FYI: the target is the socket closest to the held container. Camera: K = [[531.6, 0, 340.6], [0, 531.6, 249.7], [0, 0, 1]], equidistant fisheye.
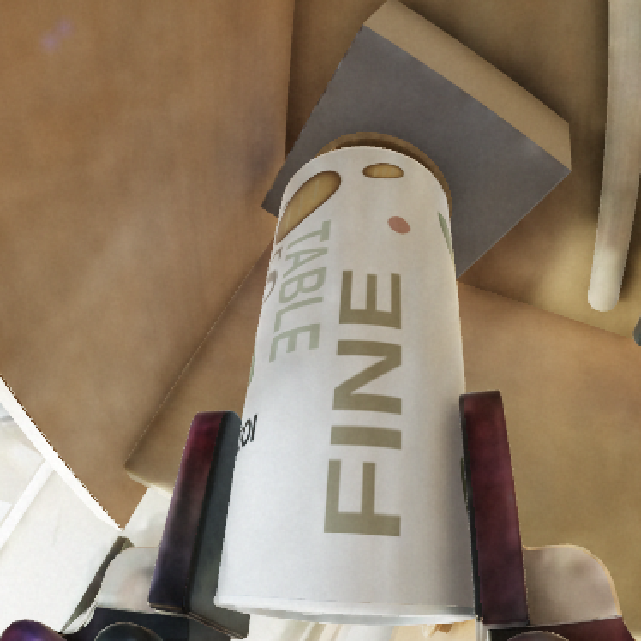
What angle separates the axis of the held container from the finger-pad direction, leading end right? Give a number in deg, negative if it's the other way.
+1

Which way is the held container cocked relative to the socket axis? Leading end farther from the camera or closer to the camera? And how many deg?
0°

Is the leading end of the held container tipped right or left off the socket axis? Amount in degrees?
16° left

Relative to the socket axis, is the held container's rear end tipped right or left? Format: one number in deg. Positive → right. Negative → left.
+16

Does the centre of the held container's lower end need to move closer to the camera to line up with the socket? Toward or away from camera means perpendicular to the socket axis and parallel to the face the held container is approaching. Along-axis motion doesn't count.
No

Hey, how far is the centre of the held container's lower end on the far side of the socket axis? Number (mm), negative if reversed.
-15.5
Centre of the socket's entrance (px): (377,199)
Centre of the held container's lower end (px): (364,208)
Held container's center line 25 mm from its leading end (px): (361,289)
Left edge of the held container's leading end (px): (285,187)
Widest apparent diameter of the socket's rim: 137 px
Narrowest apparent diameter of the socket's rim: 107 px
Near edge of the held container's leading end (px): (394,147)
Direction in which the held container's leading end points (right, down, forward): [0.06, -0.74, 0.68]
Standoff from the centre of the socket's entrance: 25.2 mm
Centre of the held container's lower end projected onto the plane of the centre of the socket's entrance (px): (390,157)
